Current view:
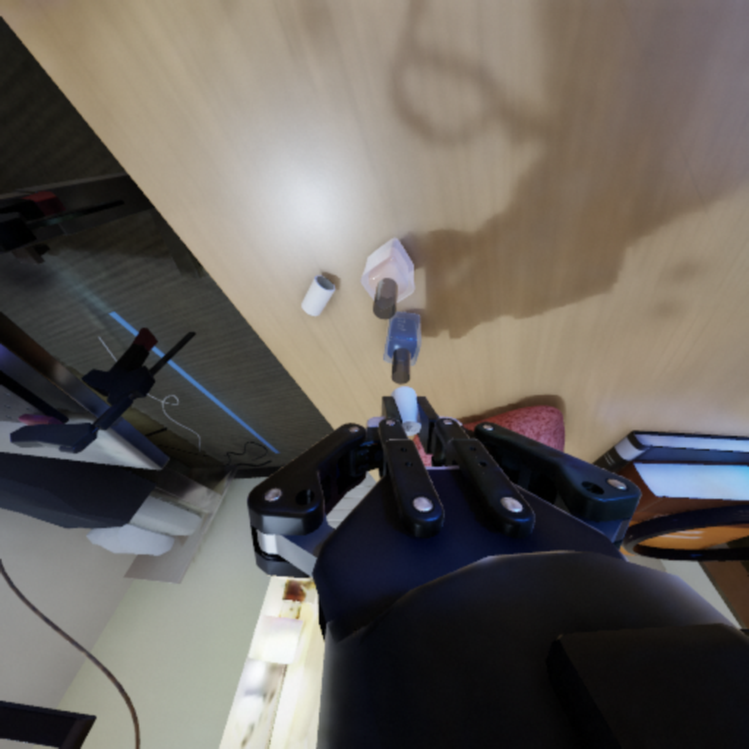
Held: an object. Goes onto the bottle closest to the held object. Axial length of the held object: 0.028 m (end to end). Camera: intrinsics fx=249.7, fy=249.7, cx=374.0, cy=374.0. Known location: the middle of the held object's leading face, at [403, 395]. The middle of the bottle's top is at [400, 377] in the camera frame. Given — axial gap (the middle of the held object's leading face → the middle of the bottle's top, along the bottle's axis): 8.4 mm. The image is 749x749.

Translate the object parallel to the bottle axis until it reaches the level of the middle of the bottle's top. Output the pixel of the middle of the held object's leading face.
[403, 386]
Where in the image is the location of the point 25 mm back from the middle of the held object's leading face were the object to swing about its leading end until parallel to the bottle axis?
[402, 425]
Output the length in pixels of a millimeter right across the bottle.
1.5
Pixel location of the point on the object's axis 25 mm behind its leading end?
[408, 425]
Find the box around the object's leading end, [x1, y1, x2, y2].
[390, 386, 415, 402]
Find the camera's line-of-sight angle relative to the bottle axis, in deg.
46°
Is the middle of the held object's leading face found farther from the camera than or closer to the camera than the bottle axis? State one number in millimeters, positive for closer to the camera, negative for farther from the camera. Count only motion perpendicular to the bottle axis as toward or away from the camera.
-8
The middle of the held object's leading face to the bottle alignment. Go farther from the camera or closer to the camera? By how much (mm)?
Closer, 8 mm
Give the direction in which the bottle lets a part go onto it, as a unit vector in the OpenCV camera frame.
[0.10, -0.70, 0.70]
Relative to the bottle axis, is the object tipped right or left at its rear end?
Right
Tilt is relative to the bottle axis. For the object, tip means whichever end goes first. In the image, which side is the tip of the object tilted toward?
Left
